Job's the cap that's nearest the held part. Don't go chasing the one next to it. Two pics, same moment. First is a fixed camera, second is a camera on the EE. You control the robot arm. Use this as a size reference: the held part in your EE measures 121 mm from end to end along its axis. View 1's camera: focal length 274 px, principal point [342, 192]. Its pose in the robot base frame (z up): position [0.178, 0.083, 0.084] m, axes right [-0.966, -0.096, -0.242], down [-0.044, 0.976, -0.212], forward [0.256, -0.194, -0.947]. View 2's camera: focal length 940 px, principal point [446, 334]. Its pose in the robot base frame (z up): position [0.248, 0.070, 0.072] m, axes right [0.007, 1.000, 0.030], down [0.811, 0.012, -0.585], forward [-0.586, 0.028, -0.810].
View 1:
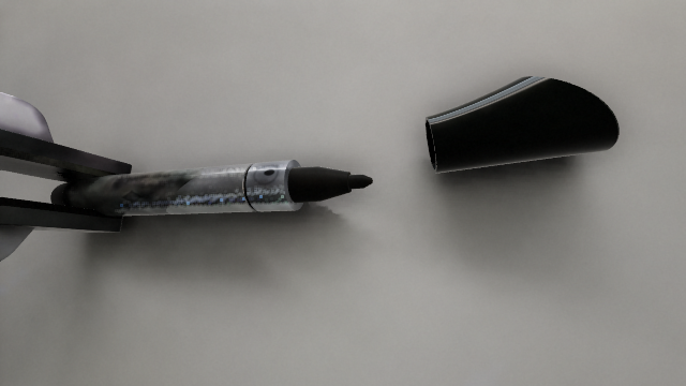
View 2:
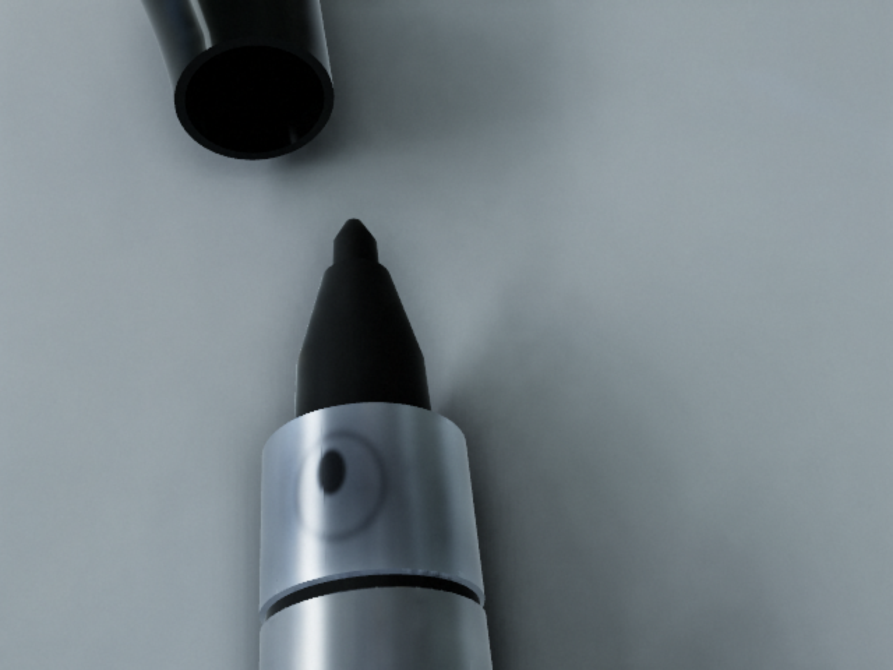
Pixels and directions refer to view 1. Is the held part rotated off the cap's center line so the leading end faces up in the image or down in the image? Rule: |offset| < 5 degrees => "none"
down

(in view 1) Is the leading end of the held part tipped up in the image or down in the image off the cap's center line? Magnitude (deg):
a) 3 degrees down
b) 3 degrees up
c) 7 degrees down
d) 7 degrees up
c

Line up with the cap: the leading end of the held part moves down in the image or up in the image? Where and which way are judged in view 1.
up

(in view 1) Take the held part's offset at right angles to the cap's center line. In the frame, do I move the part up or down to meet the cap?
up

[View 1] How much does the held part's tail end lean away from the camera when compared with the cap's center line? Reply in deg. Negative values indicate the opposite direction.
2

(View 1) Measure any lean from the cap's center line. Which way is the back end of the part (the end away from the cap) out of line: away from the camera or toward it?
Away from the camera

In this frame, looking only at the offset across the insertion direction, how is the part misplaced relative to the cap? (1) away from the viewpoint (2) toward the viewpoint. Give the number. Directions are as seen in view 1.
2

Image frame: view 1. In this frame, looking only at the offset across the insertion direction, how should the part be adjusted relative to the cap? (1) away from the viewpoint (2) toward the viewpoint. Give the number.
1

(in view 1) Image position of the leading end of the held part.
[373, 180]

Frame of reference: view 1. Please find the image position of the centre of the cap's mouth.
[430, 145]

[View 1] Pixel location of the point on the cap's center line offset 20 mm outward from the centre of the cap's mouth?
[360, 159]

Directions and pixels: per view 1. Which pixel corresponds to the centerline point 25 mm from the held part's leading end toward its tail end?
[292, 185]

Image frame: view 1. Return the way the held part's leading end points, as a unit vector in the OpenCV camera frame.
[0.97, -0.05, -0.25]

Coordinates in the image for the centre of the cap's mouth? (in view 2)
[255, 102]

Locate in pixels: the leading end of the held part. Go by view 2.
[353, 221]

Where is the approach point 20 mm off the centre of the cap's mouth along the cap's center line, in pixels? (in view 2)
[280, 254]

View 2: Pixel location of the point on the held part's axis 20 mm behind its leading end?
[363, 412]

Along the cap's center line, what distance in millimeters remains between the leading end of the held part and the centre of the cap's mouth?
17 mm

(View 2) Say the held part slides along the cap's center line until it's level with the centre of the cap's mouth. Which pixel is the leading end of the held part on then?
[325, 96]

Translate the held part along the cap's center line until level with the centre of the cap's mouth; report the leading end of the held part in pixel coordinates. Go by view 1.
[435, 169]

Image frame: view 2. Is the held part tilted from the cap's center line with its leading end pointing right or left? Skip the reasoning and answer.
right
